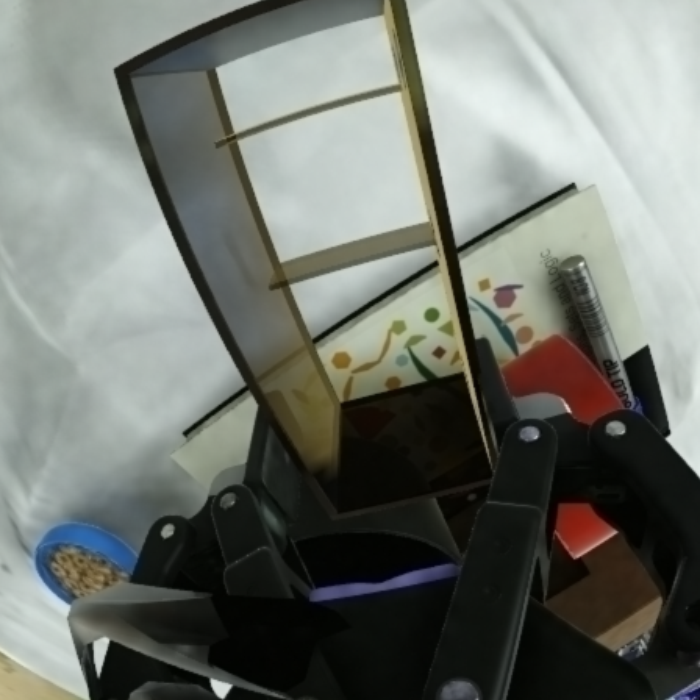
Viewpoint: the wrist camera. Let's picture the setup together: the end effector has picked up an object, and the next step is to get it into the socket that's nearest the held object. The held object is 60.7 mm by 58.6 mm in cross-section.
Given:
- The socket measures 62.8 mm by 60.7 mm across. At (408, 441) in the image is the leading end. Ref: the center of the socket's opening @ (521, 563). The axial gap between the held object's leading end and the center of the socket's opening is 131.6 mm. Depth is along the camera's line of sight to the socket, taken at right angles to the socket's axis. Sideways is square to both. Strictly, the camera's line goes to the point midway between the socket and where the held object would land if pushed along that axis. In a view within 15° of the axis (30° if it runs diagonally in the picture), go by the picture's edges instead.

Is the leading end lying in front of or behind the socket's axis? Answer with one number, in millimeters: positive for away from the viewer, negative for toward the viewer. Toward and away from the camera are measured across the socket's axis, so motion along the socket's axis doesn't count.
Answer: -12.7
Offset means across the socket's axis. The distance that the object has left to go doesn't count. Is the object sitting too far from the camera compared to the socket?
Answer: No
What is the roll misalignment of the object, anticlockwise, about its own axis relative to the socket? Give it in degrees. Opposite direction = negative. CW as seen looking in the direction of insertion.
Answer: -10
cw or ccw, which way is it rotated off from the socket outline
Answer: cw
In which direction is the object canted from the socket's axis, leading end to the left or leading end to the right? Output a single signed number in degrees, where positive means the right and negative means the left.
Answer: -13
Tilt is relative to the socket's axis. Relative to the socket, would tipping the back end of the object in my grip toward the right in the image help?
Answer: No
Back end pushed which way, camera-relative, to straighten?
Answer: Away from the camera.
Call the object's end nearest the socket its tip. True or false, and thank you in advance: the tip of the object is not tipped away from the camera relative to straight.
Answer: False
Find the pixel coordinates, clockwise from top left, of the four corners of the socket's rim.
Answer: (461, 553), (545, 502), (591, 573), (494, 630)
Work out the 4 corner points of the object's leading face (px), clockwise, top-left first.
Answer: (336, 409), (471, 375), (504, 480), (332, 520)
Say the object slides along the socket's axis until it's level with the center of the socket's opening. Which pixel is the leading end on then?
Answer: (530, 580)
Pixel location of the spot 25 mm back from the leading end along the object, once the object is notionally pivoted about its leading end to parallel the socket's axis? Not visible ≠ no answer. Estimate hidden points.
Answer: (371, 396)
